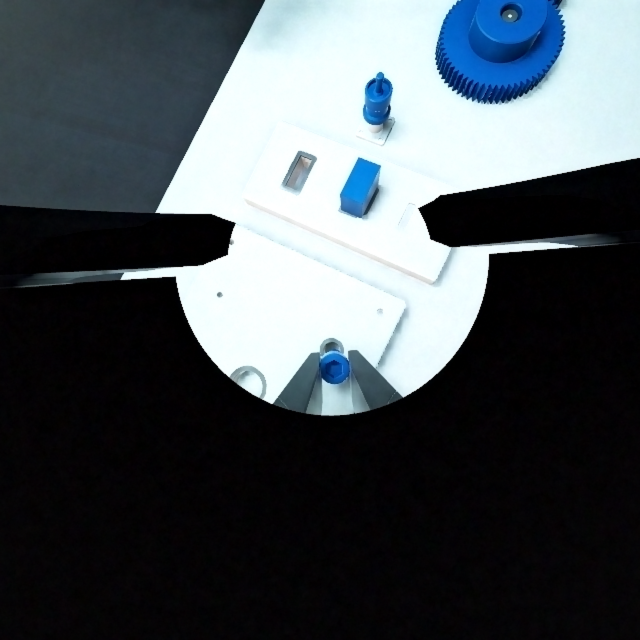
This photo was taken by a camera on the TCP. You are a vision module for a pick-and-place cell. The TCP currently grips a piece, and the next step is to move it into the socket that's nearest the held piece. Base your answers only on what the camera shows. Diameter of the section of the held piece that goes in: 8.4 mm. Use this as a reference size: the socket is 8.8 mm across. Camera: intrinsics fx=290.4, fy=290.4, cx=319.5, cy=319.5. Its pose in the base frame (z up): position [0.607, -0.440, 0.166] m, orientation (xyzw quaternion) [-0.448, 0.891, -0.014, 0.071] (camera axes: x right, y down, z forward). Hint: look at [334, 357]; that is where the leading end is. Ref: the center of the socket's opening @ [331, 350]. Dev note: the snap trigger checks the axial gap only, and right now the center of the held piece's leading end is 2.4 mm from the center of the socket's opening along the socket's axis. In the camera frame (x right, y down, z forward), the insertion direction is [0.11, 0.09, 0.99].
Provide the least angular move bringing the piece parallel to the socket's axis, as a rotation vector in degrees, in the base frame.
[1, 7, 0]
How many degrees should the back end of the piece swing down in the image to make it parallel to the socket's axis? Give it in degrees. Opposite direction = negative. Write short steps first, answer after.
Leading end at [334, 357]
20 mm back along its center line: [334, 364]
If it were straight, that would be at [331, 359]
The difference has a component of 5.2 px down in the image
At about 2.3 px/mm, that's 5.2 / 2.3 = 2.3 mm
Its back end leans asin(2.3 / 20) = 7° that way, so its leading end points up in the image
Answer: -7
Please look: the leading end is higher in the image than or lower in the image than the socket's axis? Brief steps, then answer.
Leading end at [334, 357], socket at [331, 350]
Gap along the axis ≈ 2.4 mm
Pushed straight in, it lands at [334, 357]
Its miss has a component of 6.8 px down in the image
Scale that way ≈ 1.95 px/mm
Offset = 6.8 / 1.95 = 3.5 mm
Answer: Lower
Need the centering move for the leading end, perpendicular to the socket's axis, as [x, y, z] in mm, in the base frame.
[3.7, -0.8, 0.0]
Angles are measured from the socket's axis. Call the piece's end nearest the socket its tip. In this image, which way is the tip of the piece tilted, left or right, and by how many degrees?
Left, 3 degrees
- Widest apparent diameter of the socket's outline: 17 px
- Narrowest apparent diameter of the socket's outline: 17 px
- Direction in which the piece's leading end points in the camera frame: [0.05, -0.02, 1.00]
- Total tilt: 7°
